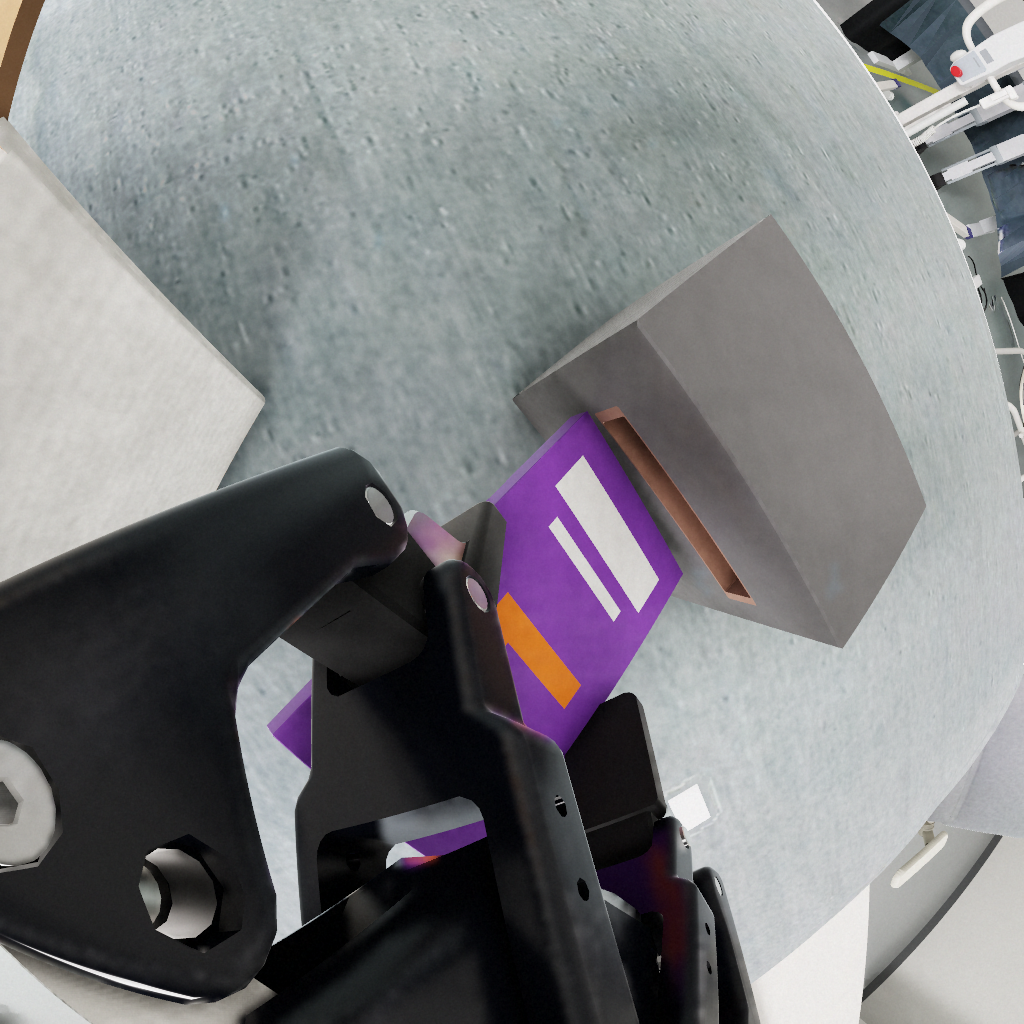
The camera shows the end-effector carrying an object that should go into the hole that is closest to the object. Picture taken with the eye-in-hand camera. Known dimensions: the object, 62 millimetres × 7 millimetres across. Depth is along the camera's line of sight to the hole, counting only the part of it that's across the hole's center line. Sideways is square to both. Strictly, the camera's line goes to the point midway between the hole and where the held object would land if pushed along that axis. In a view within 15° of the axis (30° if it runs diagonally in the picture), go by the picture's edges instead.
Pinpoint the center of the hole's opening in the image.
[682, 513]
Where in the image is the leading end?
[631, 499]
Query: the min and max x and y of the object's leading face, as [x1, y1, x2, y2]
[570, 410, 683, 574]
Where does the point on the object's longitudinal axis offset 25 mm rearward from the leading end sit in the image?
[590, 554]
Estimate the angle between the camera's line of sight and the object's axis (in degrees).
49°
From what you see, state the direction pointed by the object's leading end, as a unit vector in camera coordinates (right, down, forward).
[0.58, -0.62, 0.53]
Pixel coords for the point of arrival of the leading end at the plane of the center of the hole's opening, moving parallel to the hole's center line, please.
[640, 490]
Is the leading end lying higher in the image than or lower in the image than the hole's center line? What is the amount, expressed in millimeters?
higher, 14 mm
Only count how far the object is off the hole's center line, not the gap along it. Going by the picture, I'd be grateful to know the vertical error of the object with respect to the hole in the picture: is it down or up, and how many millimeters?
Up, 14 mm
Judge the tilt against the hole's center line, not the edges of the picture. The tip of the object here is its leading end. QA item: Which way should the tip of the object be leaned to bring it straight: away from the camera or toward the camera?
The tip should be leaned 20° toward the camera.
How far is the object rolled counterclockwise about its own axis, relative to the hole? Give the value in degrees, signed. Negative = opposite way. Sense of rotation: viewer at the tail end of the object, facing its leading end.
-7
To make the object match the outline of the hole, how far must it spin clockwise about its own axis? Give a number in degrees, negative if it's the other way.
-7
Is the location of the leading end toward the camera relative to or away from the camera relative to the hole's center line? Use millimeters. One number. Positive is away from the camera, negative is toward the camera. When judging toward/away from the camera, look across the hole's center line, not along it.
9
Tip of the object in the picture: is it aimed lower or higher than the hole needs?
higher
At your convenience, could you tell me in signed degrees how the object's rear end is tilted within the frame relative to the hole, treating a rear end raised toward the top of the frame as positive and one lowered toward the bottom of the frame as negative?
-7°
